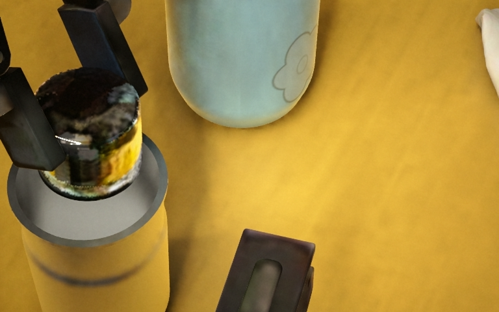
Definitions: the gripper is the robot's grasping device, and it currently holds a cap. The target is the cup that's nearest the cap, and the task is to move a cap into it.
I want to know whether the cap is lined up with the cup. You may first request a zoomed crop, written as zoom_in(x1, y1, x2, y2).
zoom_in(40, 50, 290, 300)
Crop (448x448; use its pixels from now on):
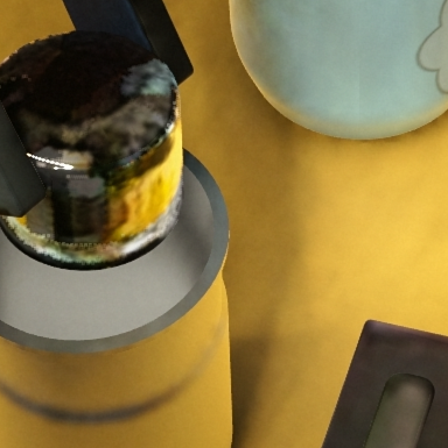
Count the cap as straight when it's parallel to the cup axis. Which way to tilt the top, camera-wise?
Toward the camera.
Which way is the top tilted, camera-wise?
Away from the camera.
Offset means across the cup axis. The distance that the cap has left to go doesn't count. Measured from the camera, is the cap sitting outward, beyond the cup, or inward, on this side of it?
Outward
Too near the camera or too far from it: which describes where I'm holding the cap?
Too far from it.
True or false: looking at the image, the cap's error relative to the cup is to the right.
True
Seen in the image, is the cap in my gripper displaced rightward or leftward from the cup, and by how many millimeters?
Rightward, 2.0 mm
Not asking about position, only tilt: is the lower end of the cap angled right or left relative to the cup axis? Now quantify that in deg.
Left, 1.5°
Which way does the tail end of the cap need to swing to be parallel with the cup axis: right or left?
Left
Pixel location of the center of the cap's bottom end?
[89, 199]
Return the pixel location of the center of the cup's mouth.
[85, 235]
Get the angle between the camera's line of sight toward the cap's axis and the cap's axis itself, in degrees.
40.9°
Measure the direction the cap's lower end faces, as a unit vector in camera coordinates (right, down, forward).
[-0.03, 0.65, 0.76]
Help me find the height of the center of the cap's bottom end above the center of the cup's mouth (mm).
7.2 mm
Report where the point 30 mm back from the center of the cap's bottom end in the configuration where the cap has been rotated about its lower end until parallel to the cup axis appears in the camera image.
[74, 103]
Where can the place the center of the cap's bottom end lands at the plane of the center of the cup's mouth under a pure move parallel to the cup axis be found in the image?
[93, 221]
